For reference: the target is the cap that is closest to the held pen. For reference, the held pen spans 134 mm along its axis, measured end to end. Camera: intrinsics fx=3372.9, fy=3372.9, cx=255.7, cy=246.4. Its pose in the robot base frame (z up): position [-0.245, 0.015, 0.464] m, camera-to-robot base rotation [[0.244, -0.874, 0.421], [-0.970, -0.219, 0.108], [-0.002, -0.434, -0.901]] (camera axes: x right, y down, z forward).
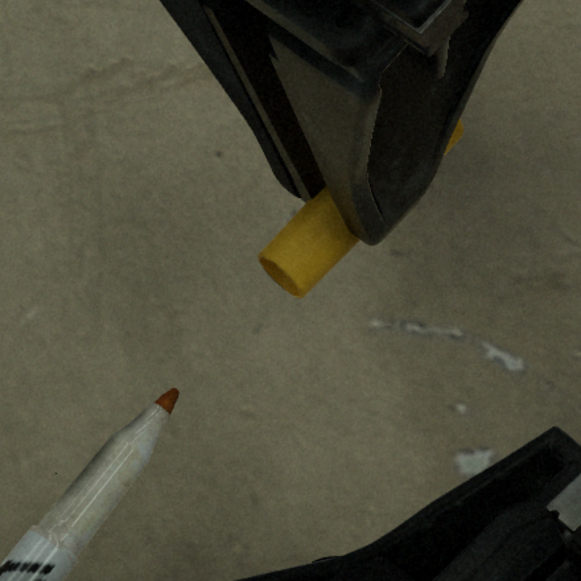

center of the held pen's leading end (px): [177, 389]
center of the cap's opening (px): [280, 276]
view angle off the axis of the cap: 78 deg
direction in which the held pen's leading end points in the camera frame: [0.60, -0.75, 0.27]
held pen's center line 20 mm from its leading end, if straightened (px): [96, 473]
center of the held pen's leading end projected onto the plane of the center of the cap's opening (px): [284, 277]
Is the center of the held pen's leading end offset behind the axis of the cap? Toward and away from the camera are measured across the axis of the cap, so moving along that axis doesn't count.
no
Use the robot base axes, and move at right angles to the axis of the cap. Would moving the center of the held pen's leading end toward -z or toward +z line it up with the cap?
-z
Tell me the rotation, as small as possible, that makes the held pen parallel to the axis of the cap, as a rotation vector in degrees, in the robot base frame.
[0, -2, -6]
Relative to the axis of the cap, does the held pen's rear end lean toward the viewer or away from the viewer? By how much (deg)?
3 deg toward
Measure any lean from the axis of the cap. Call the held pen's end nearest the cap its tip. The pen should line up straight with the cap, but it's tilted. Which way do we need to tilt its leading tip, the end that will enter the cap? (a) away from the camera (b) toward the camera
b
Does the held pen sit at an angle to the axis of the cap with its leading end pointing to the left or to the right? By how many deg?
5 deg left
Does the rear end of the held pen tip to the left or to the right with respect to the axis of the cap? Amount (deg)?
5 deg right
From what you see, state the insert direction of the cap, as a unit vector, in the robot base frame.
[0.87, -0.48, 0.11]
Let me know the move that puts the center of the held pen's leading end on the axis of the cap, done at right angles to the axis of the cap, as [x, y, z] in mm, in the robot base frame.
[0.9, 1.1, -2.3]
